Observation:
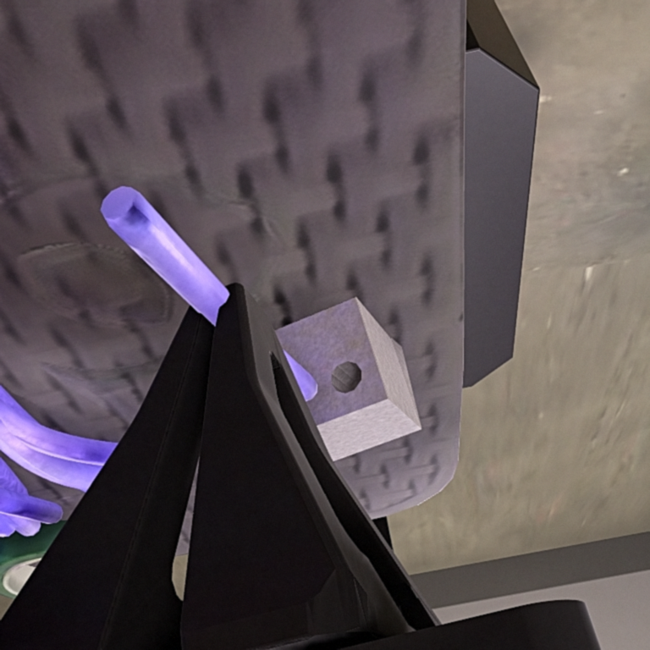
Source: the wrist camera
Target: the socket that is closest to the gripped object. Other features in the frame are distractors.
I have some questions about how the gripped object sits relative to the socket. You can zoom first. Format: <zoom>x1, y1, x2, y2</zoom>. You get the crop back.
<zoom>240, 320, 420, 500</zoom>
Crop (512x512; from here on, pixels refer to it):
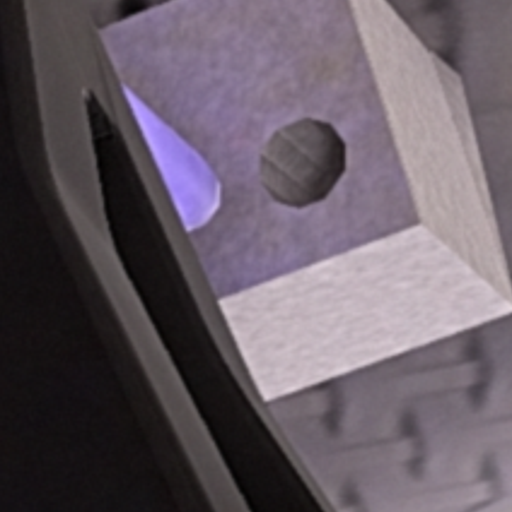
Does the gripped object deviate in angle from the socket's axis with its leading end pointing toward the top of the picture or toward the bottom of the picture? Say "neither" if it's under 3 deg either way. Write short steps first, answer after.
Leading end at (190, 201)
10 mm back along its center line: (147, 159)
If it were straight, that would be at (147, 172)
The difference has a component of 13.1 px toward the top of the picture
At about 11.84 px/mm, that's 13.1 / 11.84 = 1.1 mm
Its rear end leans asin(1.1 / 10) = 6° that way, so its leading end points toward the bottom of the picture
So: Down
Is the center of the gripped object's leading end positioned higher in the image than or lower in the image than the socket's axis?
Lower
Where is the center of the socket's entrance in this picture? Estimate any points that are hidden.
(302, 162)
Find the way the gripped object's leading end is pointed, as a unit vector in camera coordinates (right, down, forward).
[0.33, 0.42, 0.84]
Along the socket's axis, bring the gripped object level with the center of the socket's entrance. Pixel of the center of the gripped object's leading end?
(210, 215)
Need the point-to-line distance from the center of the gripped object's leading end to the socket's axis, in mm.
9.4 mm
